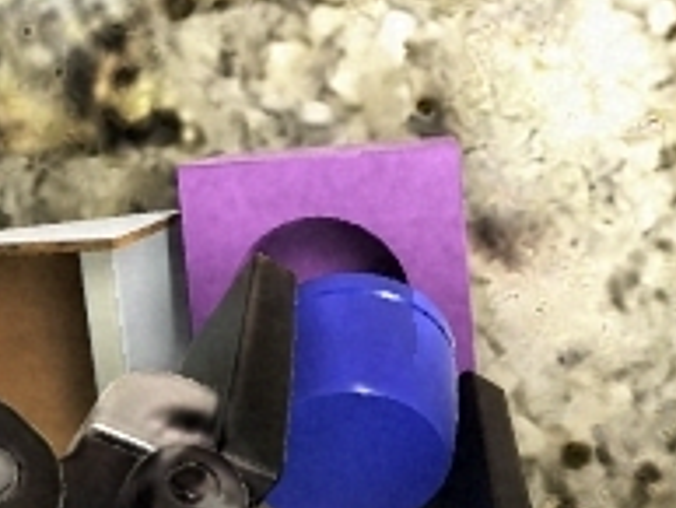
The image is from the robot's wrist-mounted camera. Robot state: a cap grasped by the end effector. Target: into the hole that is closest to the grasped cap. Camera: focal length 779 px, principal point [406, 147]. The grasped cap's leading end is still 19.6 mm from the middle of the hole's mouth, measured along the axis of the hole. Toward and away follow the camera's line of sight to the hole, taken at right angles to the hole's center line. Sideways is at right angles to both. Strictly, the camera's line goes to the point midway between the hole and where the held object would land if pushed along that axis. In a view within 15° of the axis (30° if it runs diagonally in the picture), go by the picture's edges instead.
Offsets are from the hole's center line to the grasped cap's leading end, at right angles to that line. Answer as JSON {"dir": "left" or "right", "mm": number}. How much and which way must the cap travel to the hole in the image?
{"dir": "left", "mm": 7.8}
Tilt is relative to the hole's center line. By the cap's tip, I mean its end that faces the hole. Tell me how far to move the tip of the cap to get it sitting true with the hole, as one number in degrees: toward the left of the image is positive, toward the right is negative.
-13°
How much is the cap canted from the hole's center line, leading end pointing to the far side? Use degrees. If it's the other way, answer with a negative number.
-18
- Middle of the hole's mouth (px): [320, 306]
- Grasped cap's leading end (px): [350, 353]
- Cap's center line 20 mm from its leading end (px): [349, 456]
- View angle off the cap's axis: 40 deg
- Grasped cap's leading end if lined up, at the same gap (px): [301, 340]
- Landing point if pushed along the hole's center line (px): [362, 317]
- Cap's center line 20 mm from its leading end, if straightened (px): [334, 405]
